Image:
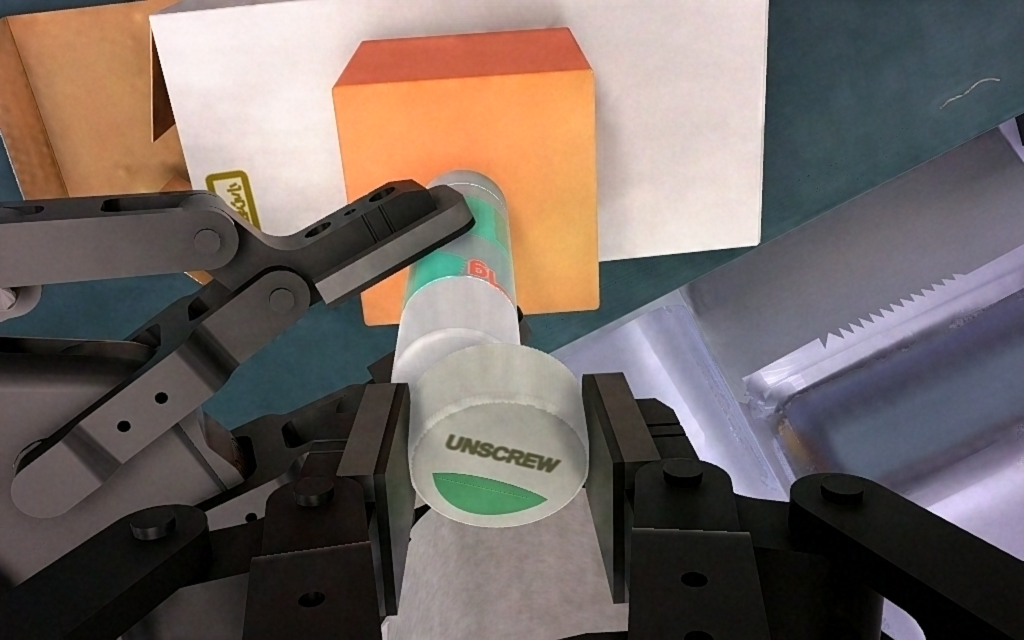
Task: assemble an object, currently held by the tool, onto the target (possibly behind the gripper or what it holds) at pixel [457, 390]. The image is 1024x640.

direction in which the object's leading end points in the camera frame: [-0.04, -0.60, 0.80]

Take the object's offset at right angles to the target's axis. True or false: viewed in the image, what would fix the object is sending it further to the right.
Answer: False

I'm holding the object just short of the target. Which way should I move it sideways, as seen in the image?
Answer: Left.
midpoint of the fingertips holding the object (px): (498,445)
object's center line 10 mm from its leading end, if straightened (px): (498,443)

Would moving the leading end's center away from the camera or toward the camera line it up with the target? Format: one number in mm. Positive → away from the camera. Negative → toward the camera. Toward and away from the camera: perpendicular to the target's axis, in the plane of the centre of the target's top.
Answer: -1.5

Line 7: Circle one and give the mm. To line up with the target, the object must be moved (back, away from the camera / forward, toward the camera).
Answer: Forward, toward the camera, 1.5 mm
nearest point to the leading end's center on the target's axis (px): (456,404)
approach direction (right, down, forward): [-0.03, -0.45, 0.89]
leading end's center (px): (497,411)

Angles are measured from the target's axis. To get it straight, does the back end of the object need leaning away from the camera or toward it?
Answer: Toward the camera
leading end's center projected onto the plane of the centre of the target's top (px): (496,397)
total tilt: 10°
